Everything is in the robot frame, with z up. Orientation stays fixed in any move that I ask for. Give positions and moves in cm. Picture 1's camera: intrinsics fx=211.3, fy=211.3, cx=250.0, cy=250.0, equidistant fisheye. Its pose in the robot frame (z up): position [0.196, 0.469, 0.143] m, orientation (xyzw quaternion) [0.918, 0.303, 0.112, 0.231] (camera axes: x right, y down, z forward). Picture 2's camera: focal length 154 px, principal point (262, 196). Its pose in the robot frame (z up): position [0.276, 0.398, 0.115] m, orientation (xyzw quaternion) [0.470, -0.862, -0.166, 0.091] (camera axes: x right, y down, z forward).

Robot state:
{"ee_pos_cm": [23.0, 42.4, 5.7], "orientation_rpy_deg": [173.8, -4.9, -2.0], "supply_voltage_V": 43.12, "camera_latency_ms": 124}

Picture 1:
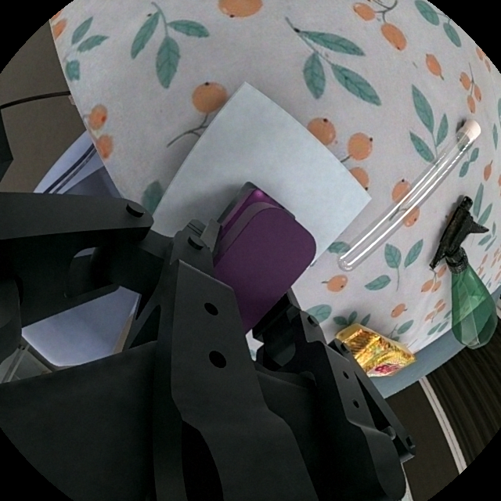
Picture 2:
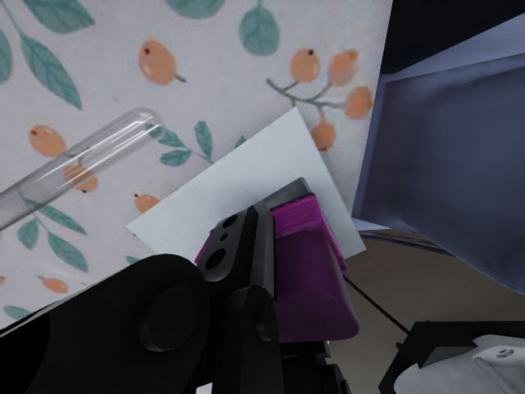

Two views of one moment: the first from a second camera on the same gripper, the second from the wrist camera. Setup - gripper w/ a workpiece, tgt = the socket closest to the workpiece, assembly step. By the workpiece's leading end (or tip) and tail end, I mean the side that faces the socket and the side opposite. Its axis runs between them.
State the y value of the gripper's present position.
42.4

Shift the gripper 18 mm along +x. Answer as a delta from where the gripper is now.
[1.8, 0.0, 0.0]

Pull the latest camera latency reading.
124 ms
